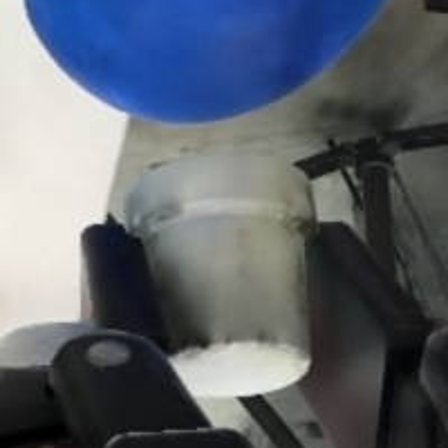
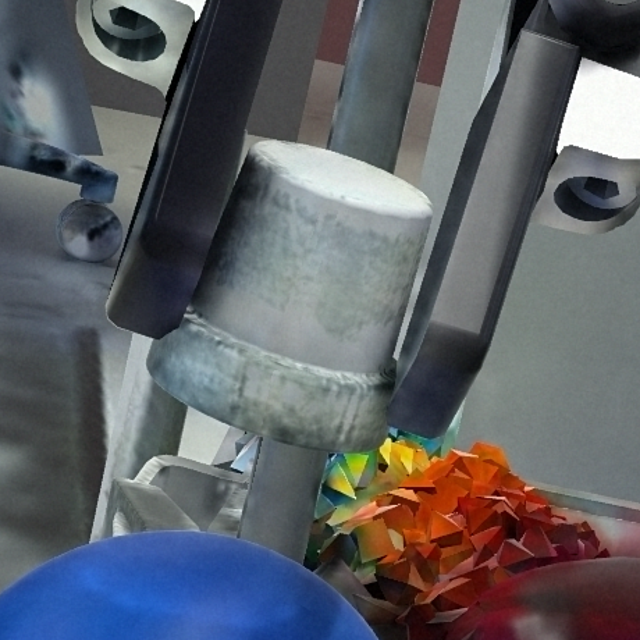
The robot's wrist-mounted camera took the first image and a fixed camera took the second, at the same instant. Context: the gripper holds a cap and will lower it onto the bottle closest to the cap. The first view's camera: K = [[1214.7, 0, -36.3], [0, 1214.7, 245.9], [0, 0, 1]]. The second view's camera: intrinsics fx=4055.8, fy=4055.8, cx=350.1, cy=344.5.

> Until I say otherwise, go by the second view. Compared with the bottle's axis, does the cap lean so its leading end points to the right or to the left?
left
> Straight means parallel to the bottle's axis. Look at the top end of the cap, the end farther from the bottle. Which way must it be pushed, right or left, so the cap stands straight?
Left
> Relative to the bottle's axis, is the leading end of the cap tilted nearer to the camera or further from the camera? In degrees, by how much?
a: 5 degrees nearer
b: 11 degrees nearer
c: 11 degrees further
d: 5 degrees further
d
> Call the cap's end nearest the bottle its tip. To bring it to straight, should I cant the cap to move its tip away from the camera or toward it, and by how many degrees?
Tip toward the camera, 5°
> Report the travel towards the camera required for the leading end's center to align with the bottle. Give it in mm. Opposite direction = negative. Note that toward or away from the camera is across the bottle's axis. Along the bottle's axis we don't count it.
-4.8
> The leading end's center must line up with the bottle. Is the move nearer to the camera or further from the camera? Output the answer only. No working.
further
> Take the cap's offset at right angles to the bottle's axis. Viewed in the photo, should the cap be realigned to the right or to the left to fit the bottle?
Left
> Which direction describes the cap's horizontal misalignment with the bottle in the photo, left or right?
Right
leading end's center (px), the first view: [215, 199]
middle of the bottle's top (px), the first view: [215, 85]
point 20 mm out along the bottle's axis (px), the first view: [215, 203]
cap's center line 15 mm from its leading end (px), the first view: [225, 301]
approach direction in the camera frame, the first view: [0.11, -0.84, 0.53]
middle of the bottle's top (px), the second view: [223, 542]
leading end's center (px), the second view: [264, 403]
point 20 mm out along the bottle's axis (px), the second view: [265, 354]
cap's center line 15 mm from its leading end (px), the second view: [311, 266]
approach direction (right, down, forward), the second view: [-0.22, 0.96, 0.16]
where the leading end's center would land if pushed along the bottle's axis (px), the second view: [230, 554]
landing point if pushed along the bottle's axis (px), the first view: [215, 108]
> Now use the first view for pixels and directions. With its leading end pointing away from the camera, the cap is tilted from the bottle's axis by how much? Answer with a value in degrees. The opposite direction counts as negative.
-6
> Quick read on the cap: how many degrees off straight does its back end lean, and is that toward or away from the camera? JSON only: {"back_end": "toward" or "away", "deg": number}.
{"back_end": "away", "deg": 6}
